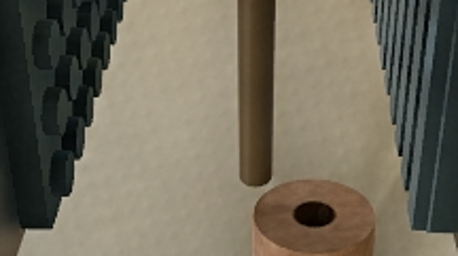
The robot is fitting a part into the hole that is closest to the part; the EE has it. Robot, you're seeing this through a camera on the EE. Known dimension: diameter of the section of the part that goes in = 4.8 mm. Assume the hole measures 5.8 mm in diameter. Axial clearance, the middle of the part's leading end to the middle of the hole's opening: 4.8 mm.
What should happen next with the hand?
Swing the part's back end 9° away from the camera, pivoting on its leading end. Move the part 8.5 mm right and 2.1 mm toward the camera. Then push it straight in.
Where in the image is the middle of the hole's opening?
[314, 214]
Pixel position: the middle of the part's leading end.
[255, 177]
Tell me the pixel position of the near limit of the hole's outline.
[314, 227]
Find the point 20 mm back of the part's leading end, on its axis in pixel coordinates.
[256, 65]
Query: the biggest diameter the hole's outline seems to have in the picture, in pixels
41
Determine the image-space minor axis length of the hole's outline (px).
25
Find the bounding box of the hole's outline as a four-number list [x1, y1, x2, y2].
[293, 201, 334, 227]
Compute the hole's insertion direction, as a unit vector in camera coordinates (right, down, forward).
[-0.02, 0.89, 0.46]
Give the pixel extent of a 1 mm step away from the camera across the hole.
4.3
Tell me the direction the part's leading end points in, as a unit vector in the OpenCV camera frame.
[-0.03, 0.81, 0.59]
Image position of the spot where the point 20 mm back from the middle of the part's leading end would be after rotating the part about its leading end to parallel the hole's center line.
[255, 53]
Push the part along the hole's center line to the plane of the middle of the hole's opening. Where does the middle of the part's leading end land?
[255, 204]
